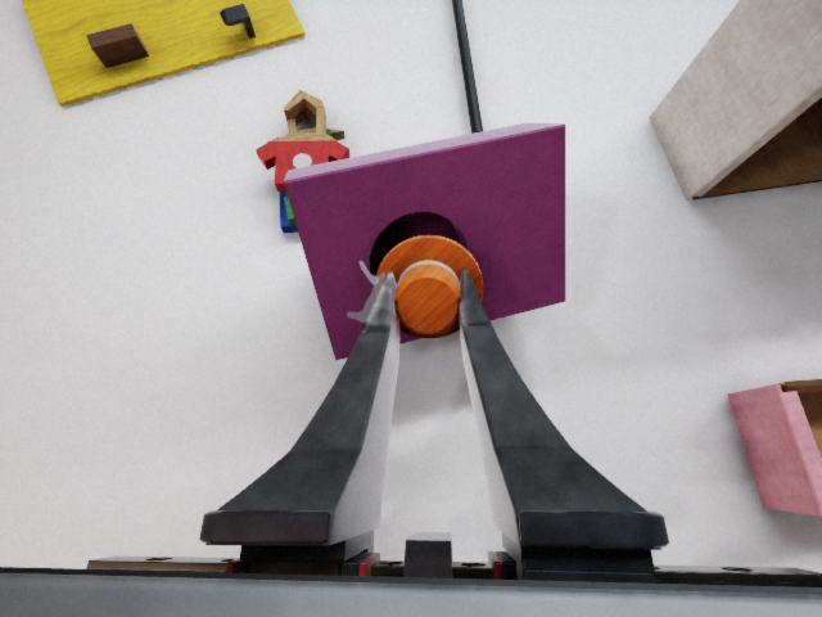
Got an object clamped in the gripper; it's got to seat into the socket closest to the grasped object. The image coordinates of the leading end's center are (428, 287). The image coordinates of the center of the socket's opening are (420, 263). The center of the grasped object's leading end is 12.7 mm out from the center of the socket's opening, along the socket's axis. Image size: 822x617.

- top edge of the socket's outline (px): (420, 212)
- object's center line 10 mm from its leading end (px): (428, 298)
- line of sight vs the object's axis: 20°
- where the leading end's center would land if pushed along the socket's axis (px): (420, 274)

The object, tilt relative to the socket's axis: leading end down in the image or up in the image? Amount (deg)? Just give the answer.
1° down

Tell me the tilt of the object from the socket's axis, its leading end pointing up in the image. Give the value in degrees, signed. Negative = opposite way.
-1

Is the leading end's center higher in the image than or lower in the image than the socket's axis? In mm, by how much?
4 mm lower

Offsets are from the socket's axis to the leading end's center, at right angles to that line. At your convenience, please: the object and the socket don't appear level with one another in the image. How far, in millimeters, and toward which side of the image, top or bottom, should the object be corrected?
Toward the top, 4 mm

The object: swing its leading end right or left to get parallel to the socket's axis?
left

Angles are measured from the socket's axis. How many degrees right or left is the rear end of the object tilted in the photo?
16° left.
